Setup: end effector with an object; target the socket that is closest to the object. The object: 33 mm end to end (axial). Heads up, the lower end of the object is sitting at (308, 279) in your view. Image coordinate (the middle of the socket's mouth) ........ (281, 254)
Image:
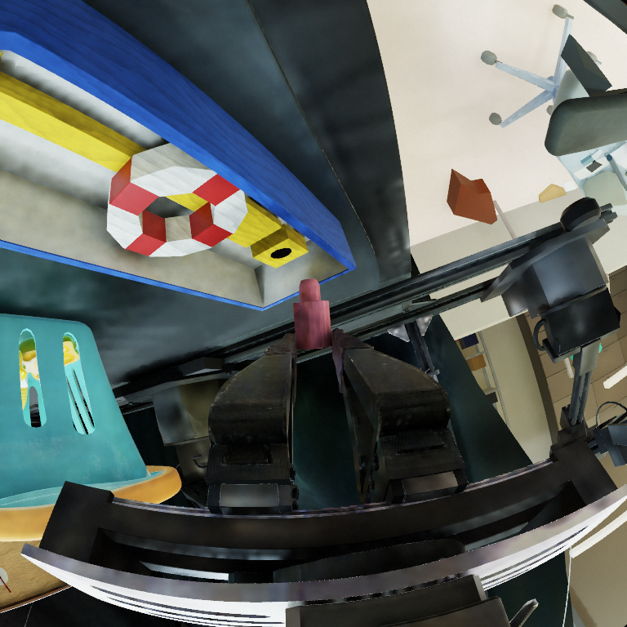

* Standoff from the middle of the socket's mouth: 19.2 mm

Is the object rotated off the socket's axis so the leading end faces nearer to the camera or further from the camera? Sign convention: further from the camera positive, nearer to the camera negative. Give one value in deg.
-13

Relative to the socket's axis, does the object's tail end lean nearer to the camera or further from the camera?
Further
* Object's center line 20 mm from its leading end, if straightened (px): (320, 318)

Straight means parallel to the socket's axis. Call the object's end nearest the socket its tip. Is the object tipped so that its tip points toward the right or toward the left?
Its tip points toward the right.

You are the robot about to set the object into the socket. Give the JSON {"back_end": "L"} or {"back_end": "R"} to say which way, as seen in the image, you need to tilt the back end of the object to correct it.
{"back_end": "R"}
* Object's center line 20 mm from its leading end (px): (311, 320)
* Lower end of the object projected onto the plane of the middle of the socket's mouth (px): (298, 246)

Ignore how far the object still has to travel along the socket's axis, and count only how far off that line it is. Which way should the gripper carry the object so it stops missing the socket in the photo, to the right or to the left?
It should carry it to the left.

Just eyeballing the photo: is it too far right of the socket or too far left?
It's too far right.

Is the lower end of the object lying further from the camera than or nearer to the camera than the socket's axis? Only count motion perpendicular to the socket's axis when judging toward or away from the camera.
Nearer

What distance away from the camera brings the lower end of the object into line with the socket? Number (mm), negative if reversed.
3.4
